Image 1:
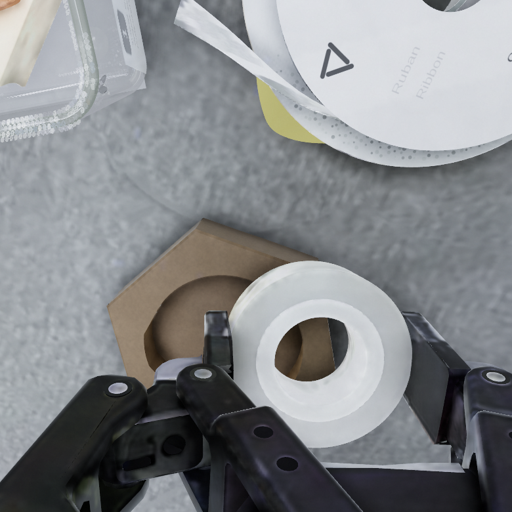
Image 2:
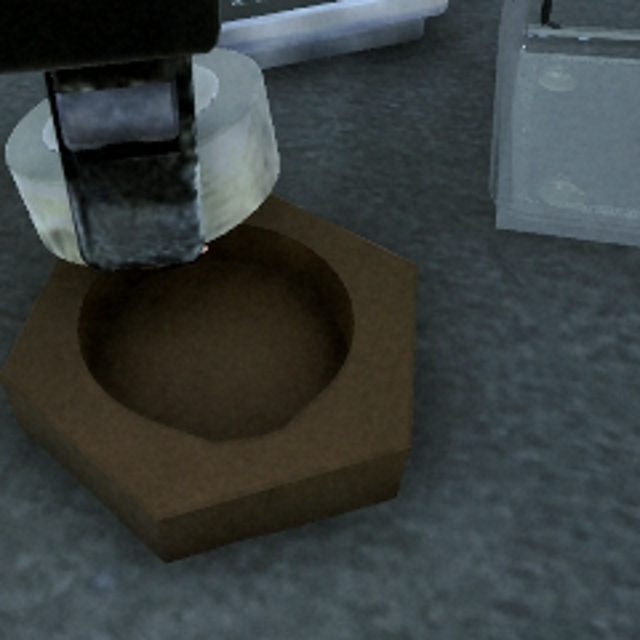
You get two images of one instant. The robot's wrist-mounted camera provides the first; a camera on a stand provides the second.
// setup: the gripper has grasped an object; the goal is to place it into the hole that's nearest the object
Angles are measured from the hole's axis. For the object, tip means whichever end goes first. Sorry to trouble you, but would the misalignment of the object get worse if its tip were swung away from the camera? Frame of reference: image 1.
Yes
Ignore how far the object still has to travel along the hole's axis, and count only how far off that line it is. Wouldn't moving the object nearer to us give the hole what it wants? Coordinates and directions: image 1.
No
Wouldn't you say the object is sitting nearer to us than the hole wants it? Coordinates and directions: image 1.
Yes
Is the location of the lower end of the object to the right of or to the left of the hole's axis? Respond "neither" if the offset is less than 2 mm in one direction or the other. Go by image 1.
Right
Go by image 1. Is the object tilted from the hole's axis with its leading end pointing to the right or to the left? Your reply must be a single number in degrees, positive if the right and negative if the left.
-8
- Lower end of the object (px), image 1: (304, 342)
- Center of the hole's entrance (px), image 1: (222, 347)
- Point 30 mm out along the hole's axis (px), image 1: (209, 392)
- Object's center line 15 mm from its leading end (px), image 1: (313, 357)
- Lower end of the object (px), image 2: (155, 192)
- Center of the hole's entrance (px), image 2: (213, 317)
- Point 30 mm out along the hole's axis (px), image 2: (206, 198)
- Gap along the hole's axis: 10 mm
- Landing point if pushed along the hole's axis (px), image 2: (160, 228)
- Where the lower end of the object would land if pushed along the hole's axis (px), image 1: (303, 329)
